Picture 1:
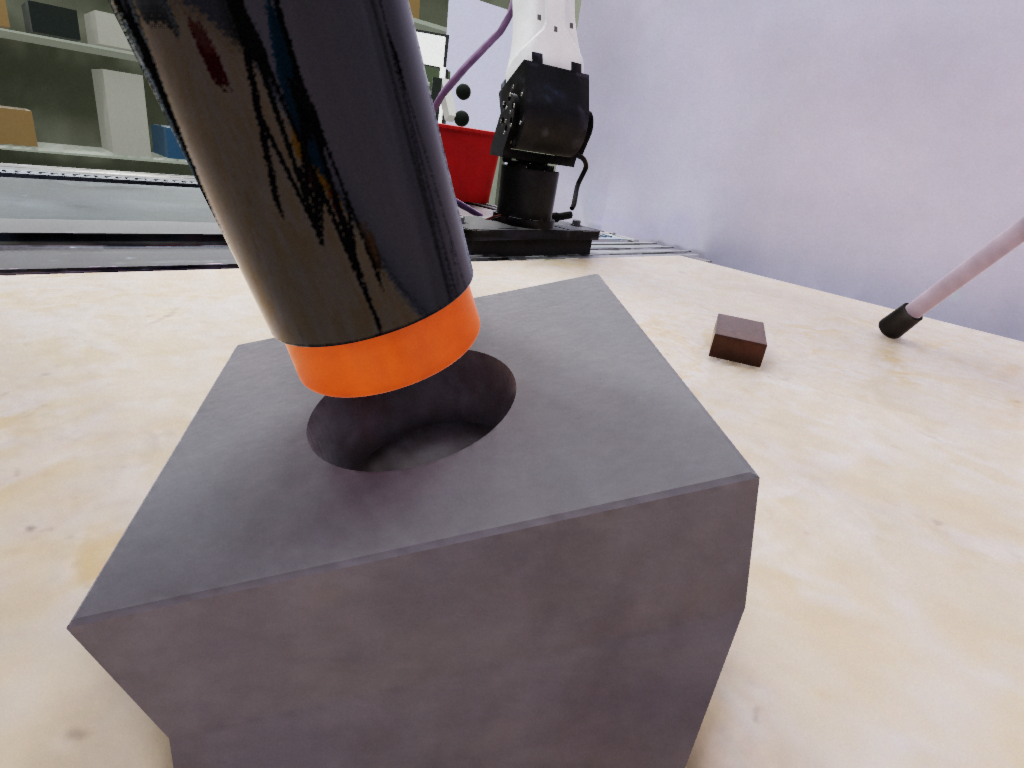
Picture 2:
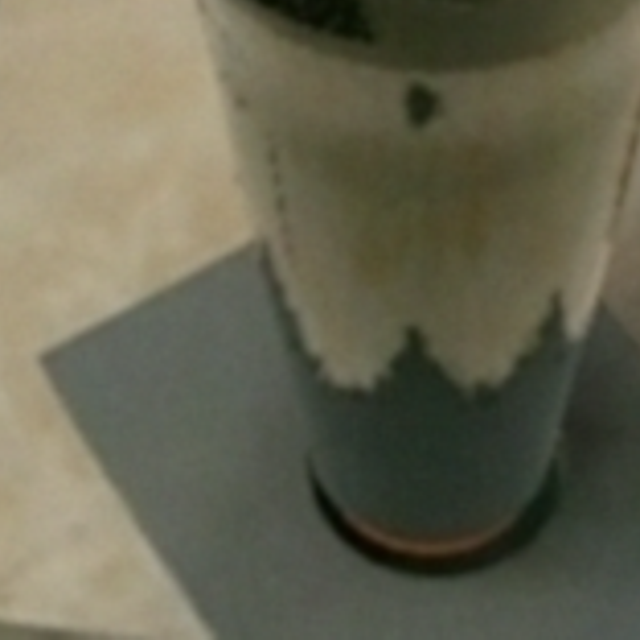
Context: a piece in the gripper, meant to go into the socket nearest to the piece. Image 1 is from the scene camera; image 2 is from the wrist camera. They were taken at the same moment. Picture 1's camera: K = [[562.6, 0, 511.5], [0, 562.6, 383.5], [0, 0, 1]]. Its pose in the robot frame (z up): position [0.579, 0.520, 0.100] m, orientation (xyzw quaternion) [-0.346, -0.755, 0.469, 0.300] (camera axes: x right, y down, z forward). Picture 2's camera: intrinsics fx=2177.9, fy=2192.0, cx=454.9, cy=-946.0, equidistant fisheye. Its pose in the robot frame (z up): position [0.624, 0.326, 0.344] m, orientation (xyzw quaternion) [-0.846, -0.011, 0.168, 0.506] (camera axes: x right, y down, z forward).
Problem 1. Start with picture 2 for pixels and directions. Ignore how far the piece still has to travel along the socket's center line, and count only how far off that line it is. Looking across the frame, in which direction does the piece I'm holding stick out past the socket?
To the left.
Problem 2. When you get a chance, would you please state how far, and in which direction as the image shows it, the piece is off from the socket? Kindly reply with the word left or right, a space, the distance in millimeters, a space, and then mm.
left 1 mm
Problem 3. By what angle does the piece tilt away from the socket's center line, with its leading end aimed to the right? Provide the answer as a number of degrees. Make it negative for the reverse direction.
-1
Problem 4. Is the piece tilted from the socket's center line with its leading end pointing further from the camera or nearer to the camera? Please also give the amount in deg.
Further, 3 degrees
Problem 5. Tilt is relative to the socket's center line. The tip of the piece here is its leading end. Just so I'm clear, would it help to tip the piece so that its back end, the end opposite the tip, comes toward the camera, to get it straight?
No
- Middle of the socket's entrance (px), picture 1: [412, 400]
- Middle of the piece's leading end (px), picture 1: [392, 348]
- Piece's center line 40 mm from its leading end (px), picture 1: [300, 89]
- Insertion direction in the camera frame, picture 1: [0.15, 0.84, 0.53]
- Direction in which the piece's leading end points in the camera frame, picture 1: [0.20, 0.83, 0.51]
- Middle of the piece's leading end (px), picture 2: [430, 450]
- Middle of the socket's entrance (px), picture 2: [436, 459]
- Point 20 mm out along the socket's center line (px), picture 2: [435, 420]
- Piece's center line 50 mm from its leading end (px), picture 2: [430, 356]
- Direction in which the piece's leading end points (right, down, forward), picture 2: [-0.01, 0.77, 0.64]
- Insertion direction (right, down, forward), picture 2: [0.00, 0.80, 0.60]
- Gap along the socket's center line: 10 mm
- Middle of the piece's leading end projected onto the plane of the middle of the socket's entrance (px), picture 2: [431, 469]
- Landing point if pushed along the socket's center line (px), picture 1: [407, 397]
